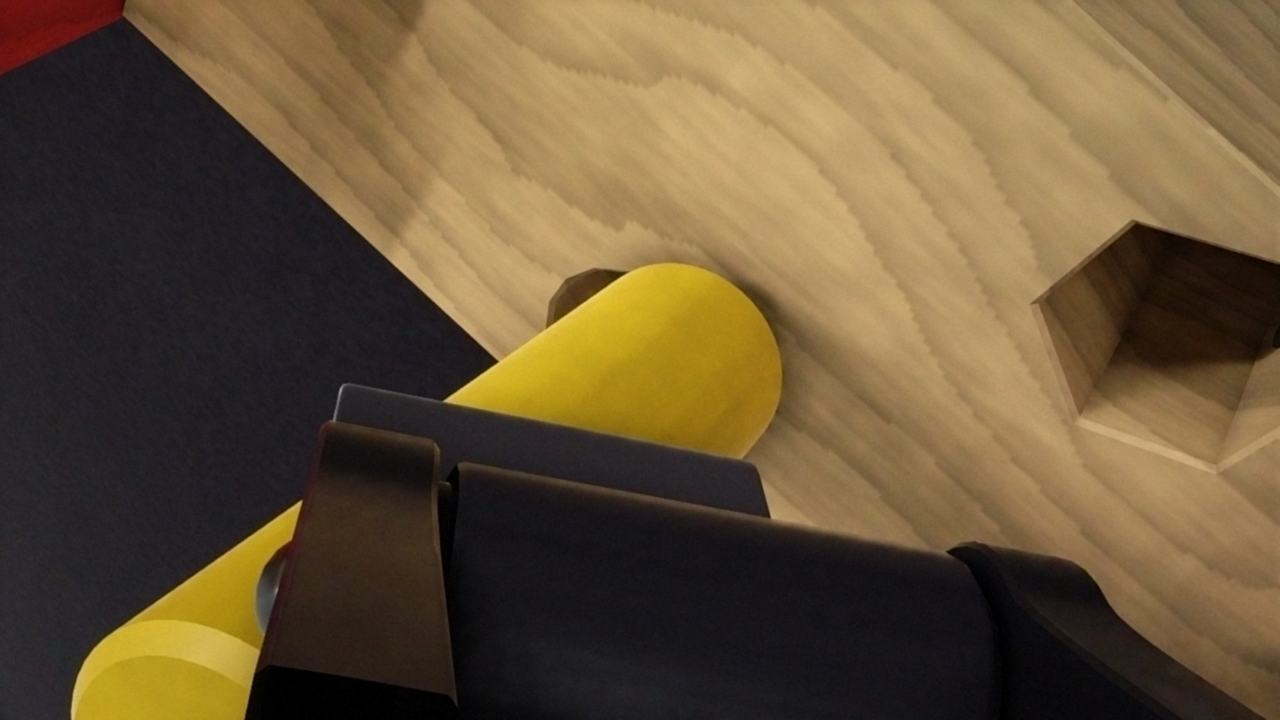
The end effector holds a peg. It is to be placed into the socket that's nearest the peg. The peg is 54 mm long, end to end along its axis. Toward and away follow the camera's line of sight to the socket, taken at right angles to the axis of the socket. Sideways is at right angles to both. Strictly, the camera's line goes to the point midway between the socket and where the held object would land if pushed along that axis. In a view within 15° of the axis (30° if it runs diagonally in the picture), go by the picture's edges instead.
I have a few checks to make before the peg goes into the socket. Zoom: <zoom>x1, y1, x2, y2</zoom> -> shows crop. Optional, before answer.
<zoom>430, 160, 950, 680</zoom>
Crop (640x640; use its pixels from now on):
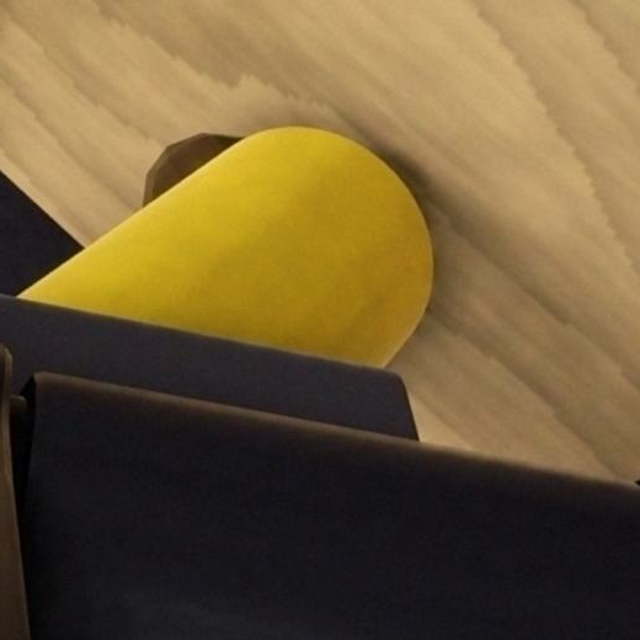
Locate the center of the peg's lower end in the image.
(313, 247)
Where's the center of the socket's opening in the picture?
(251, 246)
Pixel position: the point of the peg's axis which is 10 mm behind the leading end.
(248, 307)
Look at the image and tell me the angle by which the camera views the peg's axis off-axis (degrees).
29
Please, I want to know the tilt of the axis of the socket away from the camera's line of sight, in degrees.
47
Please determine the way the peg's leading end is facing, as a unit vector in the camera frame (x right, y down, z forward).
[0.38, -0.33, 0.86]
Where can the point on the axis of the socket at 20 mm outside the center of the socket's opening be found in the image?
(74, 431)
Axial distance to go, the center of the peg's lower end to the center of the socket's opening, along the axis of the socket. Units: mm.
4.2 mm
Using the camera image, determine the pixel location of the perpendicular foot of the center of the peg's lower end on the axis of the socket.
(218, 281)
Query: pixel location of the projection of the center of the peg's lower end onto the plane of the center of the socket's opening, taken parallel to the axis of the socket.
(346, 212)
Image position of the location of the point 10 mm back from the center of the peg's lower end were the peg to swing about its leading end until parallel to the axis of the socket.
(227, 341)
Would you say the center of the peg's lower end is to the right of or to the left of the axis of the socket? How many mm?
2.9 mm right
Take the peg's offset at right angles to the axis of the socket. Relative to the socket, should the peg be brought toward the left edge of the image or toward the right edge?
It should be brought toward the left edge.
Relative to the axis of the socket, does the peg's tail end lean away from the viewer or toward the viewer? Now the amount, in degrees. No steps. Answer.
17° toward
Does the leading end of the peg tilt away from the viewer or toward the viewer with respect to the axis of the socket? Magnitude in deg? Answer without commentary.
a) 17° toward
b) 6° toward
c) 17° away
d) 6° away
c
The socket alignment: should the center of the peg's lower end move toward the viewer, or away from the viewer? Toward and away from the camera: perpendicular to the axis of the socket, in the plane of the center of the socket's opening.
away
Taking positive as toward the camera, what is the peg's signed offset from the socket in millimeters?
+8.2 mm
